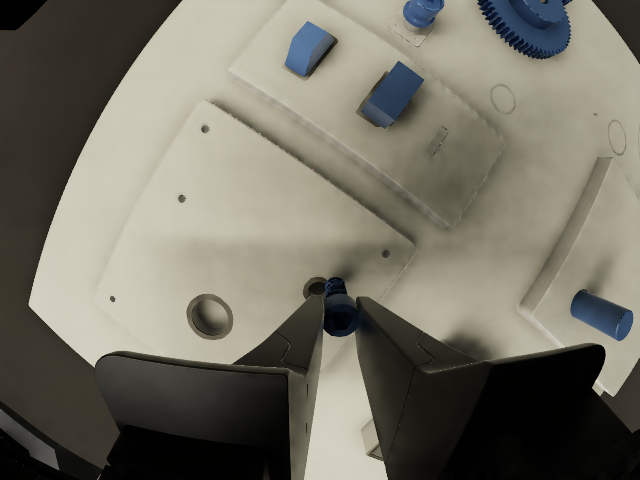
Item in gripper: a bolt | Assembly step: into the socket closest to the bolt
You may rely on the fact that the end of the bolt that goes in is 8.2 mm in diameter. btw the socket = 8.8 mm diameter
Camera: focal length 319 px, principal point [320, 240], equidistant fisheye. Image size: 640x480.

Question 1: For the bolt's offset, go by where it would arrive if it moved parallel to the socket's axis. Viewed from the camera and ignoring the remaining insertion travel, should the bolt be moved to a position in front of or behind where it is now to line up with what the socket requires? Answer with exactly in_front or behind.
behind
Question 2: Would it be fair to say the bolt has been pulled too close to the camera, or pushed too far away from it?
pulled
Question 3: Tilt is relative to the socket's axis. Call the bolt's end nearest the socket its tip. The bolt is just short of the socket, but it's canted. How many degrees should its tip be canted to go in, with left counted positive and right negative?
+2°
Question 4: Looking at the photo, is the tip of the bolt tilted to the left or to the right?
To the right.
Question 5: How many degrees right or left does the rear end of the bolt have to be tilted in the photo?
2° right.
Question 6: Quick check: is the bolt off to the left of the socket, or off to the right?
It's off to the right.
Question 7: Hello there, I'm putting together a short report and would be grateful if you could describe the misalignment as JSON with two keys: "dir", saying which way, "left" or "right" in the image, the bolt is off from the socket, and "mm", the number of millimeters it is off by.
{"dir": "right", "mm": 7.1}
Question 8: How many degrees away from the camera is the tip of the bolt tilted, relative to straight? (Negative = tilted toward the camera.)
-7°
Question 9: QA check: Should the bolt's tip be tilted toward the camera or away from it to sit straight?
The tip should be tilted 7° away from the camera.
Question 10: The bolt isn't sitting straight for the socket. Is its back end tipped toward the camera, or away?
Away
